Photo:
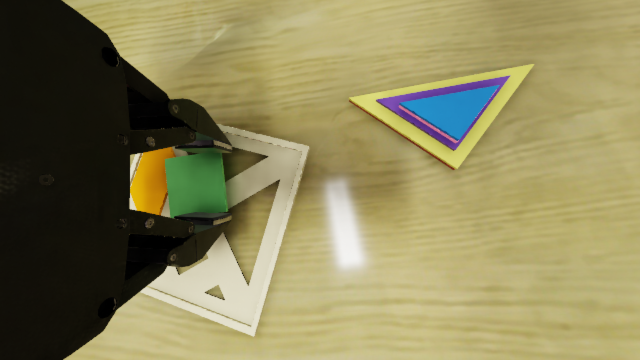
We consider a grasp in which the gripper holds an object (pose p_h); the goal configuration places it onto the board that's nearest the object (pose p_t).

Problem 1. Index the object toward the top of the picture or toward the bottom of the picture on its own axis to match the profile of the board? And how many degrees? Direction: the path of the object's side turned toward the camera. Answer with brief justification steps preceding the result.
Across its leading end, its midline runs from (193, 155) to (200, 214)
Matched to the board, that would run from (204, 155) to (189, 213)
So it's rolled about 22° toward the top of the picture
Answer: down, 22°
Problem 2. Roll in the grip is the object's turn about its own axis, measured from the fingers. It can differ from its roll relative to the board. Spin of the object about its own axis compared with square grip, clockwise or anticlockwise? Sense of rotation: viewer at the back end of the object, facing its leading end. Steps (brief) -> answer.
Across its leading end, its midline runs from (193, 155) to (200, 214)
Square in the fingers, that would run from (197, 154) to (196, 214)
So it's rolled about 8° anticlockwise
Answer: anticlockwise
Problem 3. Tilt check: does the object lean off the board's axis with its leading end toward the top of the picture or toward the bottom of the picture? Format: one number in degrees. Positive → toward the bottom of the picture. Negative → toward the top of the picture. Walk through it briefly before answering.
Leading end at (196, 184)
10 mm back along its center line: (186, 184)
If it were straight, that would be at (186, 183)
The difference has a component of 1.6 px toward the bottom of the picture
At about 1.5 px/mm, that's 1.6 / 1.5 = 1.1 mm
Its back end leans asin(1.1 / 10) = 6° that way, so its leading end points toward the top of the picture
Answer: -6
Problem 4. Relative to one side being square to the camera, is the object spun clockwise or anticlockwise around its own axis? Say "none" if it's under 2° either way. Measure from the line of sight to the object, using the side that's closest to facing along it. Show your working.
Across its leading end, its midline runs from (193, 155) to (200, 214)
Square to the camera, that would run from (197, 154) to (196, 214)
So it's rolled about 7° anticlockwise
Answer: anticlockwise
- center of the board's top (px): (199, 211)
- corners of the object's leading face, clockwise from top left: (166, 159), (221, 150), (228, 211), (172, 217)
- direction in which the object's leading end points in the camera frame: [0.12, 0.02, 0.99]
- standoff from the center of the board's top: 5.5 mm
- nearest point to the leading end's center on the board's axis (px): (194, 211)
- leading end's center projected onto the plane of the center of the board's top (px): (201, 185)
